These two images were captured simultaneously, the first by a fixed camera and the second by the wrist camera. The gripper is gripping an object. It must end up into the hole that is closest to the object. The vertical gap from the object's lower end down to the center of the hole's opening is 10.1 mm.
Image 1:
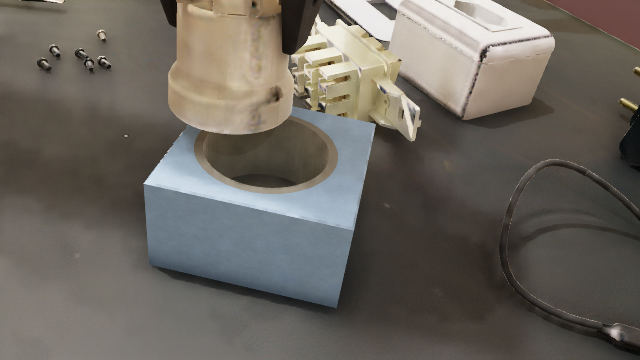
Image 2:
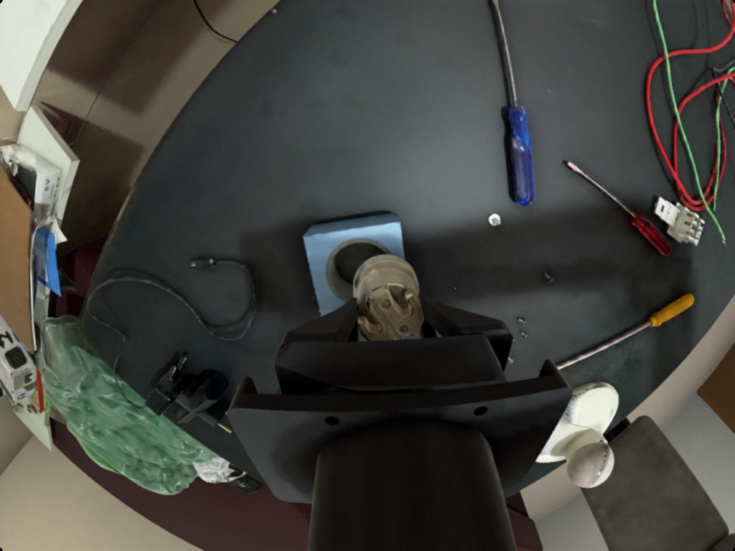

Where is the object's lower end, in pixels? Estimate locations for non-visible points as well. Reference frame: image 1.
x=231, y=105
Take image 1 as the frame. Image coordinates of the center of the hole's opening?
x=267, y=148
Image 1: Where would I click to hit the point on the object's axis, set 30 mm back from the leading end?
x=235, y=16
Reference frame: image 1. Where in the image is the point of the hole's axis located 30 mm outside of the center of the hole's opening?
x=274, y=66
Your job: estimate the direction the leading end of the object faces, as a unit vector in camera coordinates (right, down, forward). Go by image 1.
[-0.13, 0.82, 0.55]
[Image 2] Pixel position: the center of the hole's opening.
x=361, y=273
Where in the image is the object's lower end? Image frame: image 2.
x=385, y=284
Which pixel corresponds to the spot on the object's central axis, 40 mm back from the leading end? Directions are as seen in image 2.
x=389, y=317
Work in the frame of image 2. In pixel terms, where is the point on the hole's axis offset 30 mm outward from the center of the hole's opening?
x=359, y=291
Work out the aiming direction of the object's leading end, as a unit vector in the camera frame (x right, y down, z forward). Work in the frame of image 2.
[0.00, -0.40, 0.91]
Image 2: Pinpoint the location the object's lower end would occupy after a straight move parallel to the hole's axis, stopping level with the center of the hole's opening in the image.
x=384, y=278
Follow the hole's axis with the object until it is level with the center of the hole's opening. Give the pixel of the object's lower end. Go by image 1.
x=230, y=130
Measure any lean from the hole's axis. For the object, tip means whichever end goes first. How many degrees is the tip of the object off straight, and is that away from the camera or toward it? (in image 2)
2.6°, toward the camera
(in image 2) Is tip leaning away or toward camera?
toward
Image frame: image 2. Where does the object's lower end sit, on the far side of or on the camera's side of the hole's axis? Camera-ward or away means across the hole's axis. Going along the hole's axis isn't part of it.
far side
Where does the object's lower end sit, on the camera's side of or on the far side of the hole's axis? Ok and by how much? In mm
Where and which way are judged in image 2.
far side, 3.8 mm
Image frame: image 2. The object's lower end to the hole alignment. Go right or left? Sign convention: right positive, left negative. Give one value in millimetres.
-15.4
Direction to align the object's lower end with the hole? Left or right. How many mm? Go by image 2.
left, 15.4 mm
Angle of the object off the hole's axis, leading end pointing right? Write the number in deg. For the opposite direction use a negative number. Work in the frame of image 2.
-1.0
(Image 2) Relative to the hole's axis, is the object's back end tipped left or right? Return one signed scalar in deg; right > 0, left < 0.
1.0
